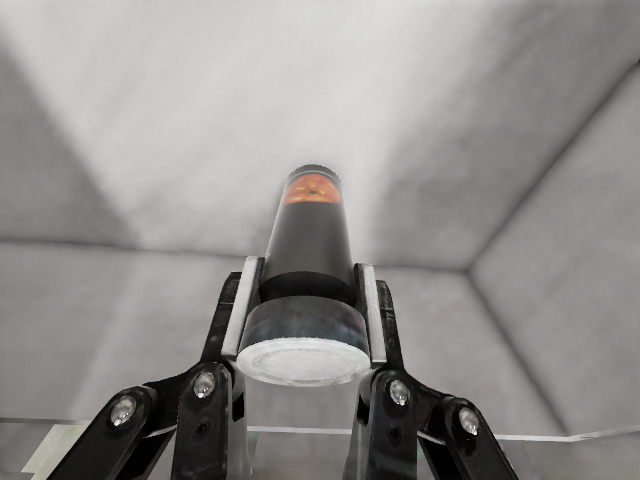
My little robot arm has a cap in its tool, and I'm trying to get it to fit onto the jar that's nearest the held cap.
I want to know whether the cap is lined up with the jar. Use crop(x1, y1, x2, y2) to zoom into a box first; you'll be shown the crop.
crop(200, 240, 390, 430)
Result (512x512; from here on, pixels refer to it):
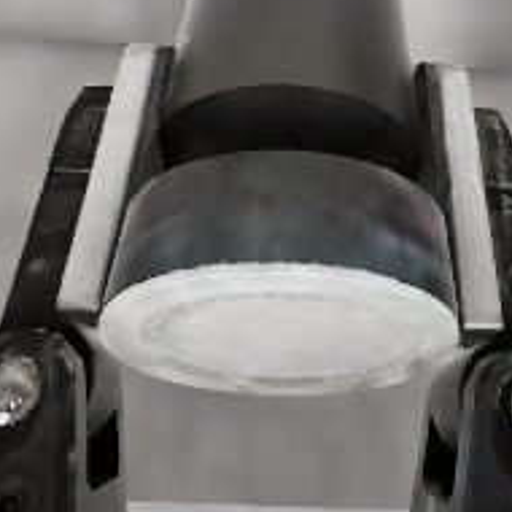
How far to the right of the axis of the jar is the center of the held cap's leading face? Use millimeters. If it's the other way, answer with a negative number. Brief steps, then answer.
Leading end at x=286, y=237, jar at x=286, y=173
Gap along the axis ≈ 11.3 mm
Pushed straight on, it lands at x=291, y=160
Its miss has a component of 4.3 px to the right
Scale that way ≈ 6.91 px/mm
Offset = 4.3 / 6.91 = 0.6 mm
=> 0.6
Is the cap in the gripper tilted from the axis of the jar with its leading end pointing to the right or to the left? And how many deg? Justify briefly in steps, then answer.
Leading end at x=286, y=237
10 mm back along its center line: x=282, y=321
If it were straight, that would be at x=281, y=320
The difference has a component of 1.1 px to the right
At about 8.61 px/mm, that's 1.1 / 8.61 = 0.1 mm
Its back end leans asin(0.1 / 10) = 1° that way, so its leading end points to the left
=> 1 degree left
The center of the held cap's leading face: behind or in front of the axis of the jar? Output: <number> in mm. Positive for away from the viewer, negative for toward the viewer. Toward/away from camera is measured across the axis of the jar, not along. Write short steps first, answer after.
Leading end at x=286, y=237, jar at x=286, y=173
Gap along the axis ≈ 11.3 mm
Pushed straight on, it lands at x=291, y=160
Its miss has a component of 12.9 px toward the viewer
Scale that way ≈ 3.82 px/mm
Offset = 12.9 / 3.82 = 3.4 mm
=> -3.4
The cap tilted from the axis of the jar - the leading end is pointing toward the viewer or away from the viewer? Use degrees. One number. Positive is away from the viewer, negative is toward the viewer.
-1
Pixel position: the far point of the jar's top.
x=282, y=238
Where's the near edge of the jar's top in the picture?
x=291, y=84
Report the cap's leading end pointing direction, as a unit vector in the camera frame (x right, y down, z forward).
[0.00, -0.68, 0.73]
